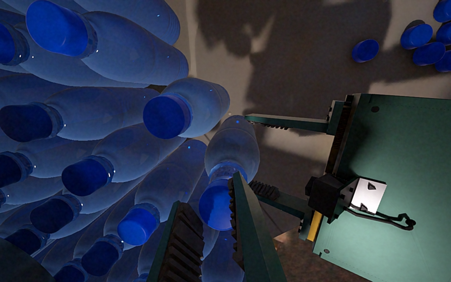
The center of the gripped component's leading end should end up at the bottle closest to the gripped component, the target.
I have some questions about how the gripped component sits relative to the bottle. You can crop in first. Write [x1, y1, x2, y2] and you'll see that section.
[170, 130, 270, 230]
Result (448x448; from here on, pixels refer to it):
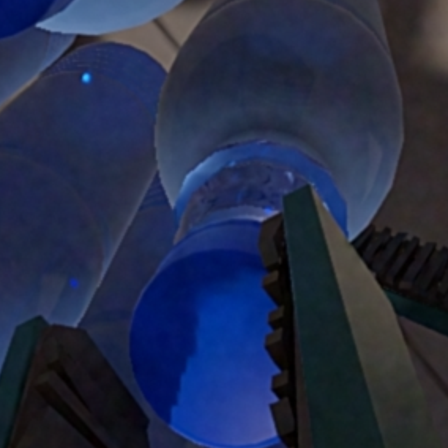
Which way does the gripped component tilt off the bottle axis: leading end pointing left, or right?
Right
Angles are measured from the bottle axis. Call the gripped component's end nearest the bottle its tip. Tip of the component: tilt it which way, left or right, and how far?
6° to the left
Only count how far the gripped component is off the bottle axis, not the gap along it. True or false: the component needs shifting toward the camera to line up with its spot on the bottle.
True
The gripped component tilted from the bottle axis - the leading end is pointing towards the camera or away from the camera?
Away
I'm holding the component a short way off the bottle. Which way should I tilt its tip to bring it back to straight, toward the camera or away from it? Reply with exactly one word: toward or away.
toward
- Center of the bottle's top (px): (250, 274)
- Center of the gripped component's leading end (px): (244, 312)
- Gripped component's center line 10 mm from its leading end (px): (230, 343)
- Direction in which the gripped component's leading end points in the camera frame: [0.18, -0.09, 0.98]
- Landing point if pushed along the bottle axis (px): (248, 290)
